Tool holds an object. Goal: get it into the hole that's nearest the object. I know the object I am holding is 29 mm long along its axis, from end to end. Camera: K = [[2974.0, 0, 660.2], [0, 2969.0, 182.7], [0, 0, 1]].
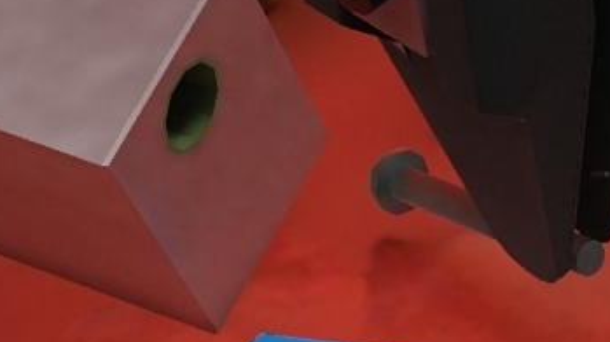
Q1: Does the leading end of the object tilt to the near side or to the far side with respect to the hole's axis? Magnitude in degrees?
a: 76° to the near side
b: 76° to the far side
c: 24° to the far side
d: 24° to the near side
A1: c
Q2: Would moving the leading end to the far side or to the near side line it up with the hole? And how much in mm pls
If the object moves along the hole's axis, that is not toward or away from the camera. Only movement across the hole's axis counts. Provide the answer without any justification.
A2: Far side, 3.0 mm
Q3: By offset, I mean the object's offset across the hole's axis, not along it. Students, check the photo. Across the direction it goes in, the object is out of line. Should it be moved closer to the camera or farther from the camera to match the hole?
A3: Farther
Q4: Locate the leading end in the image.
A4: (386, 176)
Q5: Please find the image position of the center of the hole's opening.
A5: (191, 106)
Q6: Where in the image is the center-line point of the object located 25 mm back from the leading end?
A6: (562, 247)
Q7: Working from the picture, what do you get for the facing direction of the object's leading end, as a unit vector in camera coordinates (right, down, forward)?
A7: [-0.68, -0.25, 0.69]
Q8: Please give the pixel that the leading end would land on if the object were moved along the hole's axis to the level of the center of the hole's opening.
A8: (176, 104)
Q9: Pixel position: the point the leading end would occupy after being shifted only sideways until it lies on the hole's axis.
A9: (400, 177)
